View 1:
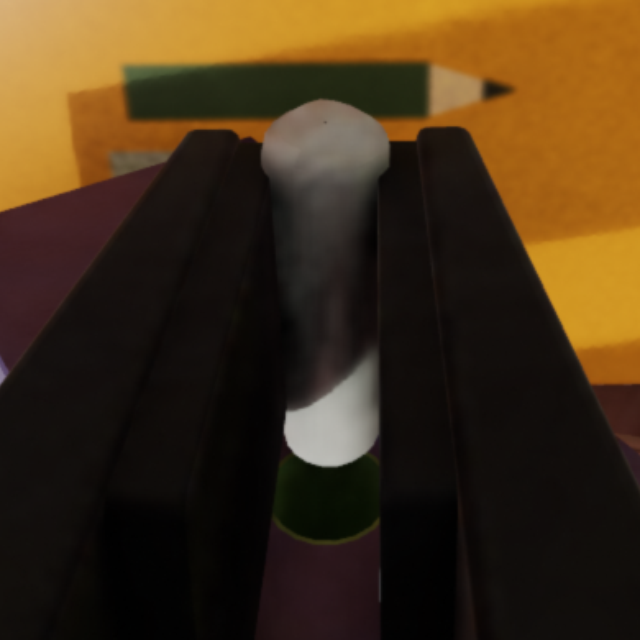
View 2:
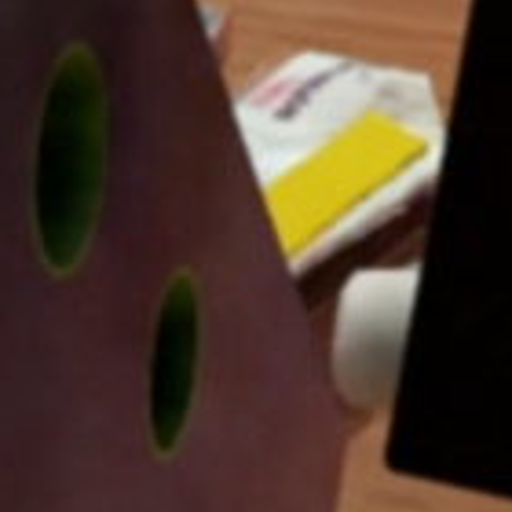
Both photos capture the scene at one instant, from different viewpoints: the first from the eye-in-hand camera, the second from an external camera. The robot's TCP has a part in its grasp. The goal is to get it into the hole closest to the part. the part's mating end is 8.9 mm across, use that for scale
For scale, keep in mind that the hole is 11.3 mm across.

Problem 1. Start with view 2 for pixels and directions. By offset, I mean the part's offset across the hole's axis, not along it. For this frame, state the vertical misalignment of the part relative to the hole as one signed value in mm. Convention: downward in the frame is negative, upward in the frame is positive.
+2.6 mm
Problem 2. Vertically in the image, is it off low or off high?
High
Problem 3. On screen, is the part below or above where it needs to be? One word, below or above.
above
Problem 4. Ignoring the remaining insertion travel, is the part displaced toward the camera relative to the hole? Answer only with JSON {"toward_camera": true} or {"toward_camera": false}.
{"toward_camera": true}
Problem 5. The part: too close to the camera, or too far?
Too close
